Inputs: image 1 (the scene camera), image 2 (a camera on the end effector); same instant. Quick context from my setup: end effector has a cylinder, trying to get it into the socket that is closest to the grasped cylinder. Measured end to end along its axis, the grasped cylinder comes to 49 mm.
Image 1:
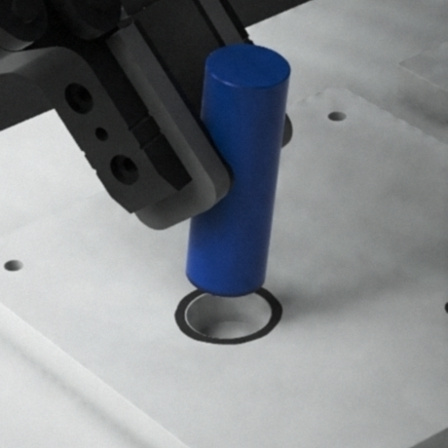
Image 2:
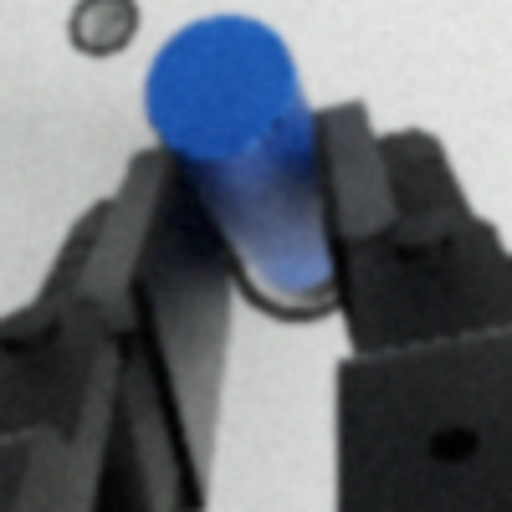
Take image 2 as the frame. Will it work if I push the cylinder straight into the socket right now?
No. Tilt the cylinder's rear end 3 degrees right and 6 degrees down in the image, pivoting on its leading end. Then push it straight in.
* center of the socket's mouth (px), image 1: [228, 313]
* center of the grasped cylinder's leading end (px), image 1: [225, 275]
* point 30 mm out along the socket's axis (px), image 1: [223, 187]
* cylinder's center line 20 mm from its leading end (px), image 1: [234, 192]
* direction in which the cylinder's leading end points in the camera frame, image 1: [-0.05, 0.82, 0.57]
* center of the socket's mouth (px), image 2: [300, 244]
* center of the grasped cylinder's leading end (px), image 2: [295, 232]
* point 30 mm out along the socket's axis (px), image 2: [276, 196]
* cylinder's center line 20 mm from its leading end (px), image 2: [269, 182]
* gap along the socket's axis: 9 mm
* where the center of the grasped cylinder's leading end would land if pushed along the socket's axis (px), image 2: [301, 245]
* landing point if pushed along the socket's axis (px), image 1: [226, 313]
